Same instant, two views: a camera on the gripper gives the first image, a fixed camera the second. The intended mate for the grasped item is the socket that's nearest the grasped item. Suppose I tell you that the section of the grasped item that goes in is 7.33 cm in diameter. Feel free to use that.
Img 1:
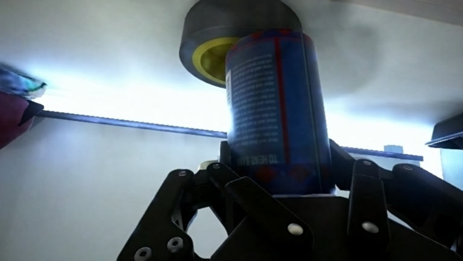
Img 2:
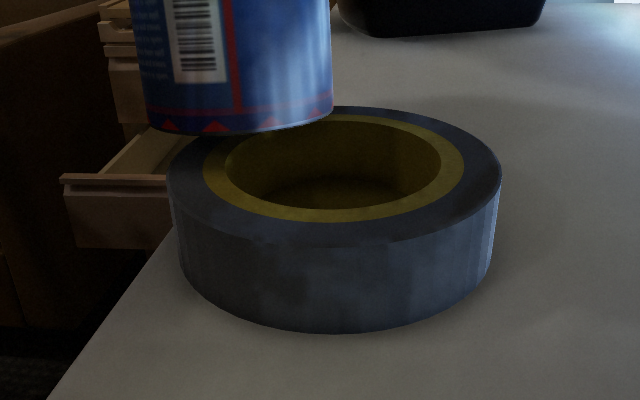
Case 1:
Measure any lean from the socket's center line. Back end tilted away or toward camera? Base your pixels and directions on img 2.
away
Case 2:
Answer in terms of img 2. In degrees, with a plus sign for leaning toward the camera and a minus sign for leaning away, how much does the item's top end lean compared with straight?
-8°
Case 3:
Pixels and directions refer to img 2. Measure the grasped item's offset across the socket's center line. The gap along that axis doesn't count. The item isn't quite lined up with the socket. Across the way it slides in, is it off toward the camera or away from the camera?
away
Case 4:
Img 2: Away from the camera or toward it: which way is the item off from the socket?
away
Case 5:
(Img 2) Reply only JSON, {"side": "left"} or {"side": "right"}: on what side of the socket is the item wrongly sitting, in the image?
{"side": "left"}
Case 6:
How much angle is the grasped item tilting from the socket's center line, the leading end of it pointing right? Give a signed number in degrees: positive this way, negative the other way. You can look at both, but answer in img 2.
1
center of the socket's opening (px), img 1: (239, 67)
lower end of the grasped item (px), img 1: (269, 58)
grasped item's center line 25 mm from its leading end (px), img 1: (271, 86)
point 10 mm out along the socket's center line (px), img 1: (238, 76)
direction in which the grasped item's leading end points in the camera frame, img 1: [-0.03, -0.97, 0.24]
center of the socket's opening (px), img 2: (332, 157)
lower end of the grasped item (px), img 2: (242, 114)
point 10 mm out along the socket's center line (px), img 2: (331, 132)
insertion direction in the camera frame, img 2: [0.03, 0.88, 0.47]
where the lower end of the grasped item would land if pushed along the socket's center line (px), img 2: (244, 135)
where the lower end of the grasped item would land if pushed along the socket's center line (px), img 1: (269, 49)
